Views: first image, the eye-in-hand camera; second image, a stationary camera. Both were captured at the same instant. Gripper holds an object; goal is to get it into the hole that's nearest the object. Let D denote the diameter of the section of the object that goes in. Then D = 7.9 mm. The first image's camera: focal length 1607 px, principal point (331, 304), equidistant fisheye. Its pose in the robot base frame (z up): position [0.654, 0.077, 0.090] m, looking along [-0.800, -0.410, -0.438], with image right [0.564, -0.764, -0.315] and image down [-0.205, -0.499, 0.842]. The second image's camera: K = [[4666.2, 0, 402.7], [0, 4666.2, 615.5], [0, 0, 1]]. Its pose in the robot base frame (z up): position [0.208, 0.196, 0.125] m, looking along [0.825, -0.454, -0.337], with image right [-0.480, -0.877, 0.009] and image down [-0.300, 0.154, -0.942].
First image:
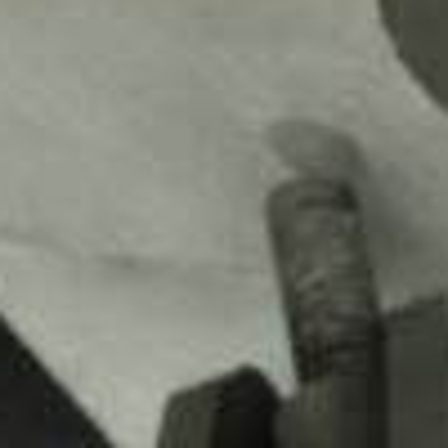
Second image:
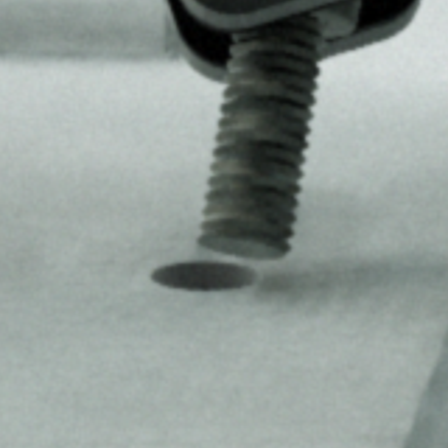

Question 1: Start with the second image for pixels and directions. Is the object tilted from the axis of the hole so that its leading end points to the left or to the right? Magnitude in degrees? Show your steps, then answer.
Leading end at (243, 248)
10 mm back along its center line: (263, 132)
If it were straight, that would be at (243, 131)
The difference has a component of 20.3 px to the right
At about 12.05 px/mm, that's 20.3 / 12.05 = 1.7 mm
Its back end leans asin(1.7 / 10) = 10° that way, so its leading end points to the left
=> Left, 10°
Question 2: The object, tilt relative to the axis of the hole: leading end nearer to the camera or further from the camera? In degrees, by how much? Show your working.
If it were straight, the object would be seen about 75° from end-on
It's seen about 101° from end-on
Its back end leans 101 - 75 = 26° further from the camera, so its leading end points nearer to the camera
=> Nearer, 26°
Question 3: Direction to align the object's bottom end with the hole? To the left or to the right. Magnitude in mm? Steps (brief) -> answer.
Leading end at (243, 248), hole at (206, 275)
Gap along the axis ≈ 2.6 mm
Pushed straight in, it lands at (243, 279)
Its miss has a component of 37.8 px to the right
Scale that way ≈ 11.97 px/mm
Offset = 37.8 / 11.97 = 3.2 mm
=> Left, 3.2 mm
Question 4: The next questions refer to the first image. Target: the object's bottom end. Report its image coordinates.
(310, 199)
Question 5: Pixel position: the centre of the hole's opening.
(316, 153)
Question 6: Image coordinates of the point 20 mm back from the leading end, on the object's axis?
(351, 405)
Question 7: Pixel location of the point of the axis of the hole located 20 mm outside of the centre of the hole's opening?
(235, 355)
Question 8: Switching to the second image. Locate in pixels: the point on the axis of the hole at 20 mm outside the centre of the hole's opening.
(204, 40)
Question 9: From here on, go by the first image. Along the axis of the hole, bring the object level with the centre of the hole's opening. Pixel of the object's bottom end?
(319, 175)
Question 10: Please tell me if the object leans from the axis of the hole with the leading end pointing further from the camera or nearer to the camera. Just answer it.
Further
